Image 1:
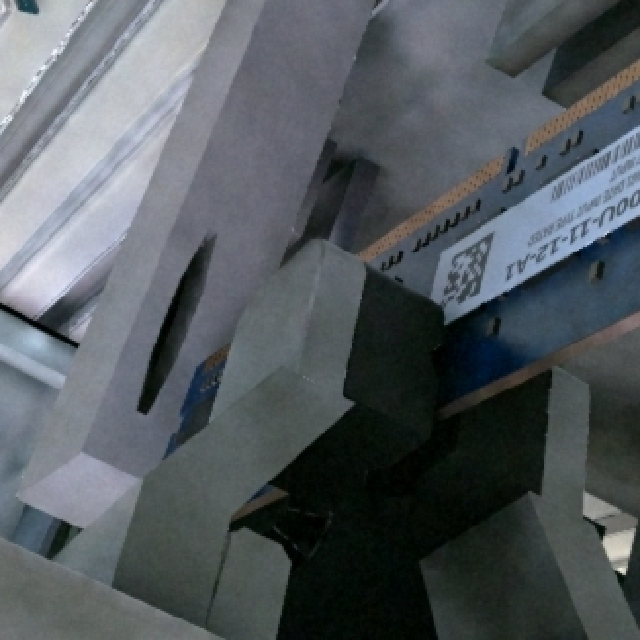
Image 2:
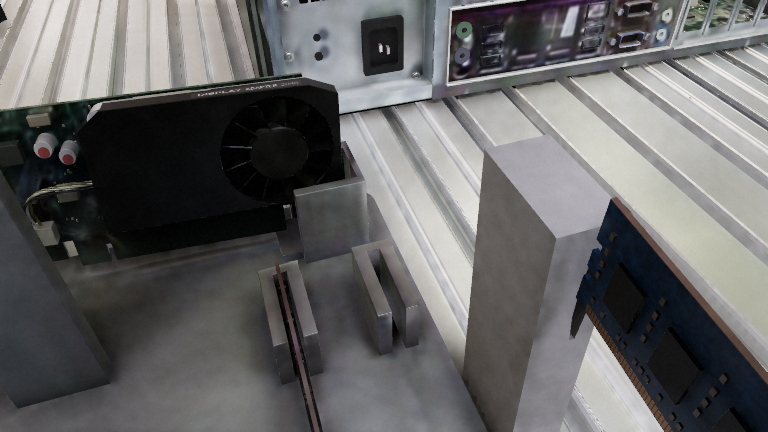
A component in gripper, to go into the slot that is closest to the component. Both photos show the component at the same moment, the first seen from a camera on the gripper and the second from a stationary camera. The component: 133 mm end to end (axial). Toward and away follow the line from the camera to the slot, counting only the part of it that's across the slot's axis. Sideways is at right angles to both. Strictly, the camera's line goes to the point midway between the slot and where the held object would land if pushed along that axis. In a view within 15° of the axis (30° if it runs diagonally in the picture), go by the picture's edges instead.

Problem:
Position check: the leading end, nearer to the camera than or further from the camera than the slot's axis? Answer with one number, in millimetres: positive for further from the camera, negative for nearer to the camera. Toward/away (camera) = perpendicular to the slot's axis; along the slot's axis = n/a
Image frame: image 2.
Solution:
-20.5
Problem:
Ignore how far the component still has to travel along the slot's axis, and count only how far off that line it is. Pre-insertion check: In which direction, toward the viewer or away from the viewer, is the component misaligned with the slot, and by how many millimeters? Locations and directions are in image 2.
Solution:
Toward the viewer, 20.5 mm
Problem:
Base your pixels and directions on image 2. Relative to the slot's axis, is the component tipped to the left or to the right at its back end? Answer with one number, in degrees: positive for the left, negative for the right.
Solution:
3
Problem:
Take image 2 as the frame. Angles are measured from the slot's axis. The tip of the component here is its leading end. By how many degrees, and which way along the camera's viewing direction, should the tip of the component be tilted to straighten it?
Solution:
2° away from the camera
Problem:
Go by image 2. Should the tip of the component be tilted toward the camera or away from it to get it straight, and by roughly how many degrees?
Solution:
Away from the camera, 2°
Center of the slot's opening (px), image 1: (178, 318)
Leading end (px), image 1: (166, 463)
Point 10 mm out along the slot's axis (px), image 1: (204, 298)
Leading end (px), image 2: (594, 251)
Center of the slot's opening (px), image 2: (583, 300)
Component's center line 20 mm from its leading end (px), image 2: (653, 331)
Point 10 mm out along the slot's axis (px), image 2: (608, 332)
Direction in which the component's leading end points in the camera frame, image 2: [-0.28, -0.67, 0.69]
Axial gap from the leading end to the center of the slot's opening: 4.1 mm
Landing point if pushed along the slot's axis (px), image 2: (583, 238)
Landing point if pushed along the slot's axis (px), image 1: (156, 468)
